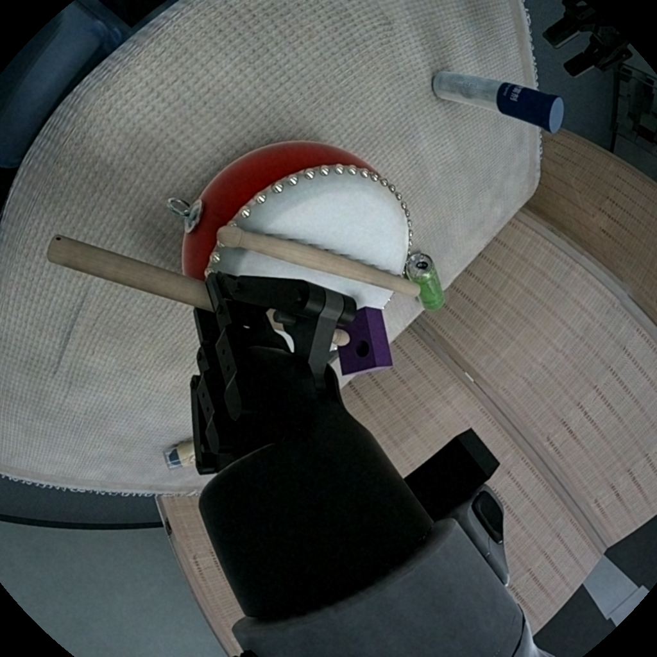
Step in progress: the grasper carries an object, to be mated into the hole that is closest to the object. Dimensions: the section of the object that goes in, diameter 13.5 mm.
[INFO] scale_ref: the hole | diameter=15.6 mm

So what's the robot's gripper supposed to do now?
Swing the object's rear end 11° toward the bottom of the picture and 5° toward the viewer, pivoting on its leading end. Move the object 7.5 mm toward the bottom of the picture and 1.2 mm toward the viewer. Then guide it straight in.

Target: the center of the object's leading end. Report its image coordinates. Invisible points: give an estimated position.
(347, 339)

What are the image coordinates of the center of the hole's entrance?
(362, 348)

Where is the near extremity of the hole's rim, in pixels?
(369, 349)

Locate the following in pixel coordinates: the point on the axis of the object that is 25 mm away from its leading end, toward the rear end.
(325, 333)

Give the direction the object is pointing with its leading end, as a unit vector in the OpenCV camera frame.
[0.76, 0.24, 0.61]

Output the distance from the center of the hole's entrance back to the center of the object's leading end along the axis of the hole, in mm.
19.2

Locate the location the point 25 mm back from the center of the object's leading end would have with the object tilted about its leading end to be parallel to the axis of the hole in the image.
(326, 338)

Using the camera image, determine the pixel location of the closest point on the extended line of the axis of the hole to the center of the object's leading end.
(348, 348)

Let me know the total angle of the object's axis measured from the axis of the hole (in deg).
12
